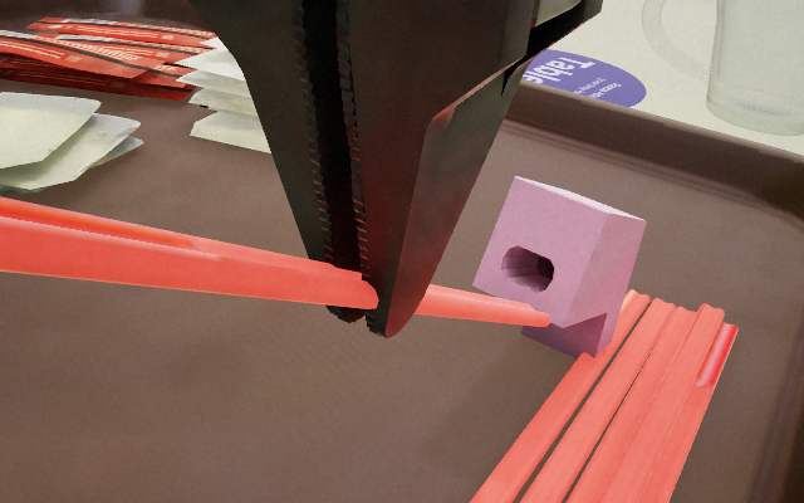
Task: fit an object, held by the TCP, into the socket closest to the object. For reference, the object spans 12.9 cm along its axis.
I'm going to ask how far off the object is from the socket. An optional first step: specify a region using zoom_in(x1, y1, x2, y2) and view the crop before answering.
zoom_in(420, 200, 640, 420)
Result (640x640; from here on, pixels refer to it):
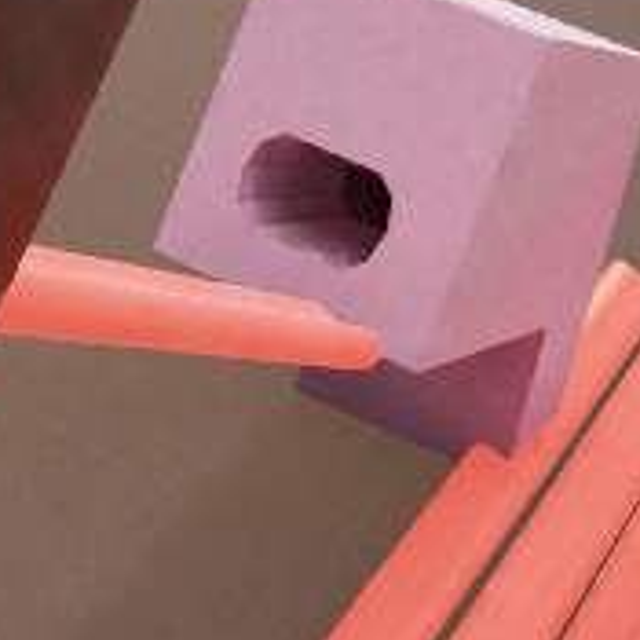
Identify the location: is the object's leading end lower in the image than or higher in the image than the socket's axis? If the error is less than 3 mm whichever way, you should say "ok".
Lower
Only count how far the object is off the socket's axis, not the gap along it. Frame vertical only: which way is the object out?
Toward the bottom
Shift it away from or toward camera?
Away
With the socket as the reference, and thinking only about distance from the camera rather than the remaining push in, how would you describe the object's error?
Closer to the camera than the target
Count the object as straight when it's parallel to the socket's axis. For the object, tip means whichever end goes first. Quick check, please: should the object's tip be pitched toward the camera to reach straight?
Yes
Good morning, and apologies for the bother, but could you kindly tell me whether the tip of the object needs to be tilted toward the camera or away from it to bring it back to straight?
Toward
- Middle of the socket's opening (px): [313, 201]
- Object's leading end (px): [334, 335]
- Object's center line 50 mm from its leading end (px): [47, 291]
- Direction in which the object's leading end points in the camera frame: [0.41, 0.12, 0.91]
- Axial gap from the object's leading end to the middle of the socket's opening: 5 mm
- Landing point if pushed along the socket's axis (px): [356, 329]
